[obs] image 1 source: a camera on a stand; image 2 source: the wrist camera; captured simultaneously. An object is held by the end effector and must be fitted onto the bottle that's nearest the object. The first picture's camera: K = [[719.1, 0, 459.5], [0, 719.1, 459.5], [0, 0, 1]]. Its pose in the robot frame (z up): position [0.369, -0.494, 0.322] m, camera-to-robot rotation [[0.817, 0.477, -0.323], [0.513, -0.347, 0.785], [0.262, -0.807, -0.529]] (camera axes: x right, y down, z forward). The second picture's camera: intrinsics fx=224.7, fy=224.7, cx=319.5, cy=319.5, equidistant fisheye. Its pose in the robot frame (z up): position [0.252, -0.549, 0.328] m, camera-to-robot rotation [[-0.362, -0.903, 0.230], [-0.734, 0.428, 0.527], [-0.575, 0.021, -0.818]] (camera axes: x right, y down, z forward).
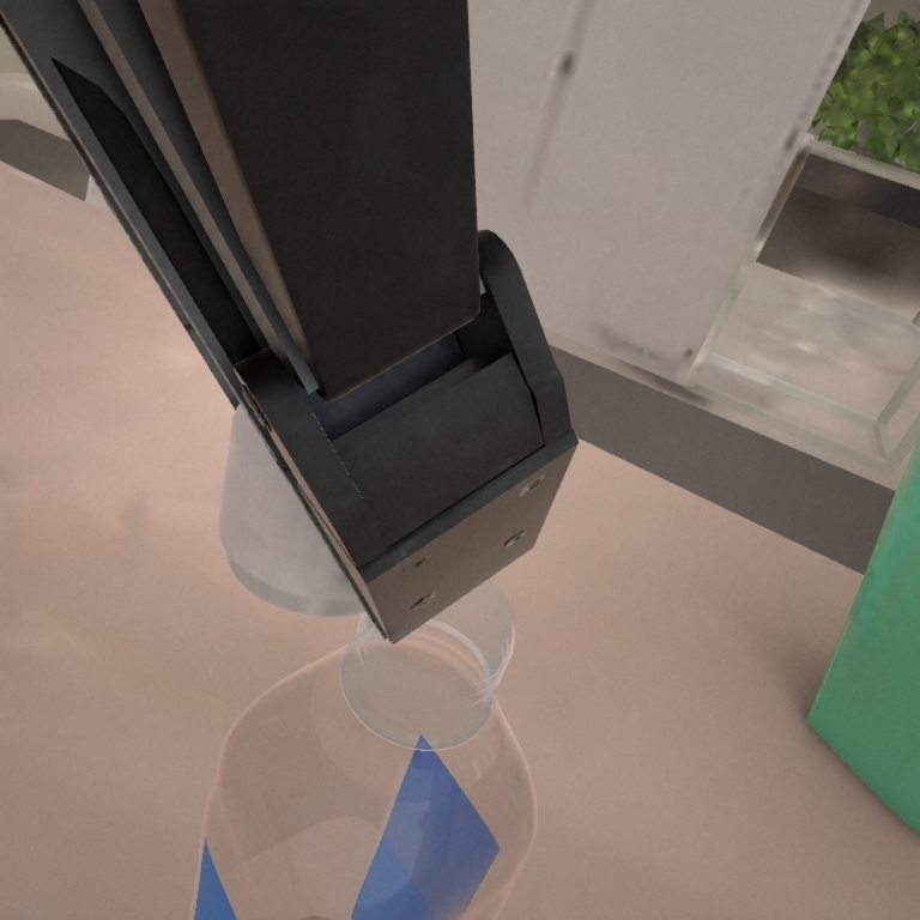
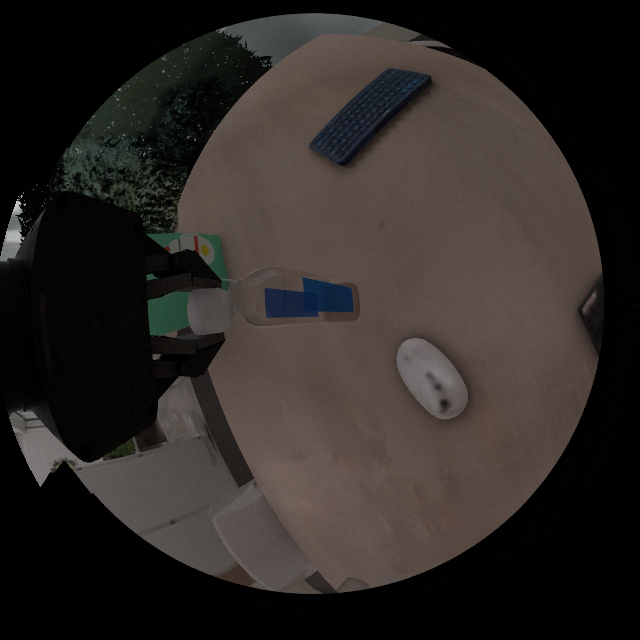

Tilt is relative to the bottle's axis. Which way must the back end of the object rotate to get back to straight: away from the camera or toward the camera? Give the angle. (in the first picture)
Toward the camera, 5°
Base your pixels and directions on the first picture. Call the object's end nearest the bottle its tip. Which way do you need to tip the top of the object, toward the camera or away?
toward
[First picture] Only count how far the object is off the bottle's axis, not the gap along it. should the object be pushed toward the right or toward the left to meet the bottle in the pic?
toward the right
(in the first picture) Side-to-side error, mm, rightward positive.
-22.4 mm
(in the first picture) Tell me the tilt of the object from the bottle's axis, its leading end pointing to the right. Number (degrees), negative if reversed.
1
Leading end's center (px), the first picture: (319, 556)
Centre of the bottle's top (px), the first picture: (441, 616)
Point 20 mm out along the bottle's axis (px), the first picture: (473, 528)
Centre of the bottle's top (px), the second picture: (220, 294)
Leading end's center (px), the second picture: (224, 309)
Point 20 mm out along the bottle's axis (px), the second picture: (199, 293)
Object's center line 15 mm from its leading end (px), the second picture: (206, 311)
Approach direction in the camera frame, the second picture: [0.57, -0.02, 0.82]
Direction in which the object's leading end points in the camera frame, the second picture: [0.60, -0.10, 0.79]
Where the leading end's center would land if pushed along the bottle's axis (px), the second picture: (232, 309)
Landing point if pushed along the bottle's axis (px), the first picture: (312, 588)
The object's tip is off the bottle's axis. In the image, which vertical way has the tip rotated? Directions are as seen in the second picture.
Up
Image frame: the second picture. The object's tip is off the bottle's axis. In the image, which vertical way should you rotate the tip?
Down
